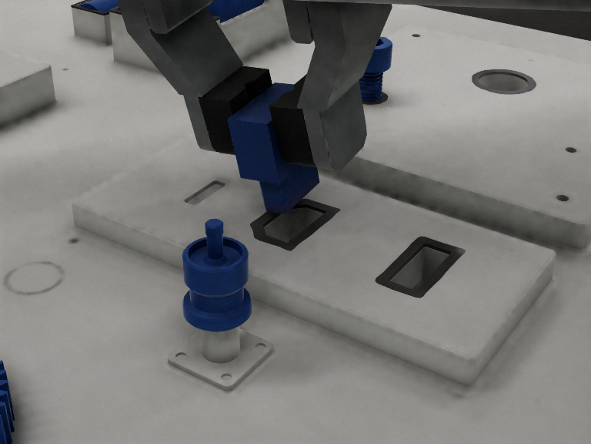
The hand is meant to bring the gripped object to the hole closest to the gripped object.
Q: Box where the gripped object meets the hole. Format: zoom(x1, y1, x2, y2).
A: zoom(140, 30, 390, 280)
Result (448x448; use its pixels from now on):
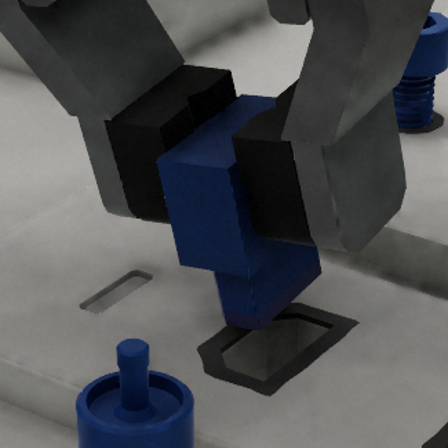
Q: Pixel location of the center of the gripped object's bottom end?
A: (269, 297)
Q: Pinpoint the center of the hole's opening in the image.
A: (271, 342)
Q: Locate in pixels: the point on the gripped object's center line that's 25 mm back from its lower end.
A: (237, 141)
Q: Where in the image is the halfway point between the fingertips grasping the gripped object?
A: (258, 221)
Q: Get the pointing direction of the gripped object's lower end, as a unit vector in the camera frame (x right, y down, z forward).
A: [0.17, 0.84, 0.51]
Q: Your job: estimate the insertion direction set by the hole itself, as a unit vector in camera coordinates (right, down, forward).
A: [-0.01, 0.85, 0.52]
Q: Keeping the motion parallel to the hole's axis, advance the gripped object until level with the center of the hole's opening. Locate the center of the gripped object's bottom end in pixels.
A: (269, 320)
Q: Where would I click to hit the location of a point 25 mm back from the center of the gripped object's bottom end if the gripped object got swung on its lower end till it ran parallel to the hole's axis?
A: (270, 138)
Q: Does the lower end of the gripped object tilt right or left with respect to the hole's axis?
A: right
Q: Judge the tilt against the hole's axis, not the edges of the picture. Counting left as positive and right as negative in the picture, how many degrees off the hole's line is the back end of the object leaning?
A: 11°
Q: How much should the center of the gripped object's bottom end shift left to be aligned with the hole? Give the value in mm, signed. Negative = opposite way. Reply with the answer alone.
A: -0.3
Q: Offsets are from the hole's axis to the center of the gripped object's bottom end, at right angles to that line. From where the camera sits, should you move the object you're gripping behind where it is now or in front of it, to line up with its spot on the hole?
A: In front
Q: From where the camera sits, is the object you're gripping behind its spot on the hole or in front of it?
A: Behind
